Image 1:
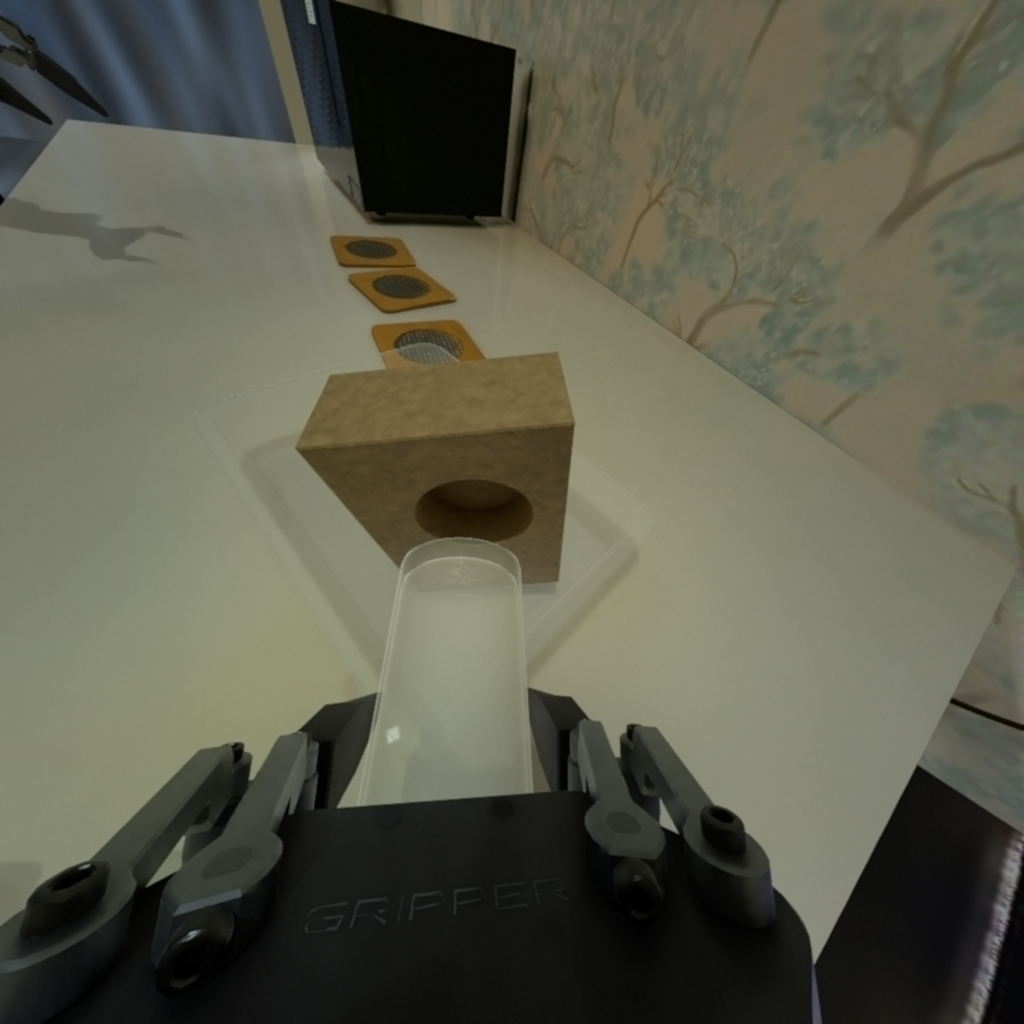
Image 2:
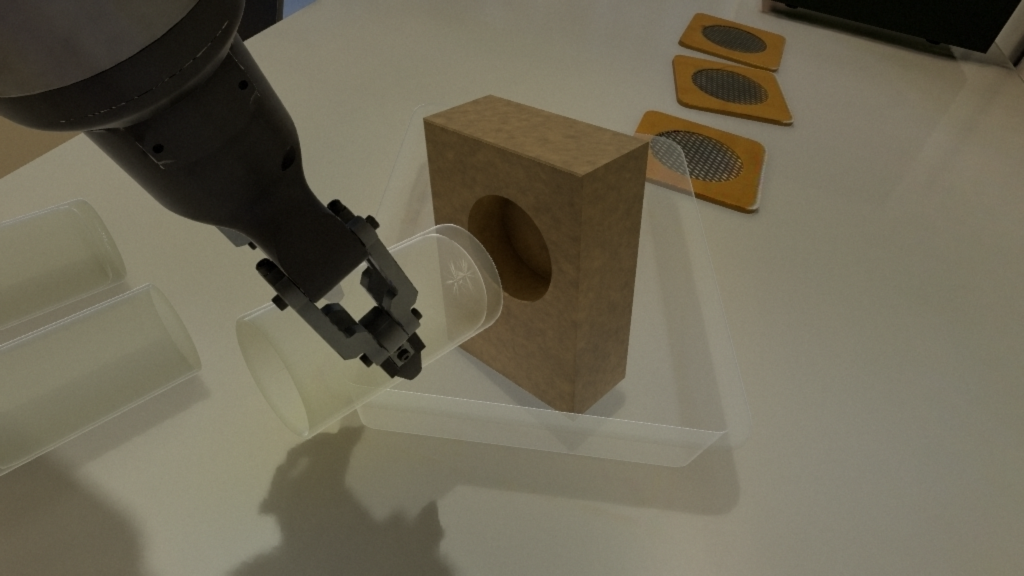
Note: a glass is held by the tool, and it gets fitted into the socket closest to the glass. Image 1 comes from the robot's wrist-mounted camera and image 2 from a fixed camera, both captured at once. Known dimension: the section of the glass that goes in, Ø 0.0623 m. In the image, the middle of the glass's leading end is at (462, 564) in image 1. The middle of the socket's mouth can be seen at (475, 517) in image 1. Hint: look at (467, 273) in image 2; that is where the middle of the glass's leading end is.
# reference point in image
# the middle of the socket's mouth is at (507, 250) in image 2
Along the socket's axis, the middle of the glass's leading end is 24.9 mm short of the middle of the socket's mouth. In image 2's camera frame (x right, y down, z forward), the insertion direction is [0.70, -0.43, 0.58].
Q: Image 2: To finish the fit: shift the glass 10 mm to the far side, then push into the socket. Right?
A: Not yet. That move goes the wrong way. Move the glass 10 mm to the near side. Then slide it straight in.

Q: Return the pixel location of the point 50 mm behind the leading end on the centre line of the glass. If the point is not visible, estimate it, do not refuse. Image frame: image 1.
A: (456, 665)

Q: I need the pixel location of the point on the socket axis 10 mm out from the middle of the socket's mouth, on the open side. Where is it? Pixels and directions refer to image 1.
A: (474, 533)

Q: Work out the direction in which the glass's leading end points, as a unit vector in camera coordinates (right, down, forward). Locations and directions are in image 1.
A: [-0.04, -0.81, 0.58]

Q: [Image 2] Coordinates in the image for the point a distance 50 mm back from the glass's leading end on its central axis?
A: (394, 313)

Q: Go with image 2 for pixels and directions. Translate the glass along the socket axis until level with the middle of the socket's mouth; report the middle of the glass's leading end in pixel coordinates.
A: (498, 256)

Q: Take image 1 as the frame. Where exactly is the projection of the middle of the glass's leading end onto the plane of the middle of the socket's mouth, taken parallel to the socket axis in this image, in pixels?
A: (464, 525)

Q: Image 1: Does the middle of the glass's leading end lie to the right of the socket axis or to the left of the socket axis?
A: left

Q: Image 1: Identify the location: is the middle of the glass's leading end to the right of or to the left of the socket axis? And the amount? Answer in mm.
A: left, 6 mm
